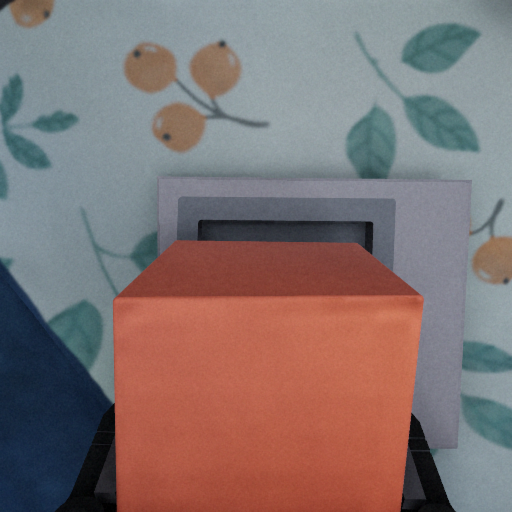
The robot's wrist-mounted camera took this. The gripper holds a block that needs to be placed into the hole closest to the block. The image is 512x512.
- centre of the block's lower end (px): (261, 337)
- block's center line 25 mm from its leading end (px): (261, 367)
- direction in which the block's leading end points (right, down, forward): [0.01, -0.21, 0.98]
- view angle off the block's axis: 22°

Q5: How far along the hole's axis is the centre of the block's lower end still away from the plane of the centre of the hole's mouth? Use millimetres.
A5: Hard to tell when looking along the axis: probably 8 to 27 mm. A side view would settle it.
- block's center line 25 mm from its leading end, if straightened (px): (261, 358)
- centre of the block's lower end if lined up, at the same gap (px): (282, 323)

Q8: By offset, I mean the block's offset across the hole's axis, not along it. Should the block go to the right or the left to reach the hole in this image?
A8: The right

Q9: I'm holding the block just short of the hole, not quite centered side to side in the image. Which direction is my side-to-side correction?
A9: Rightward.

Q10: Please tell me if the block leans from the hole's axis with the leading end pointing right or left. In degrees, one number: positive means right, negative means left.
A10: 0

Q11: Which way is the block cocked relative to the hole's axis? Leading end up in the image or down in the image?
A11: up

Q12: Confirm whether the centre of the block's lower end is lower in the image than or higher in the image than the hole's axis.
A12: lower

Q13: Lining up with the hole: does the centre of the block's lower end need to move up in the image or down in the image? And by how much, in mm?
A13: 5.2 mm up
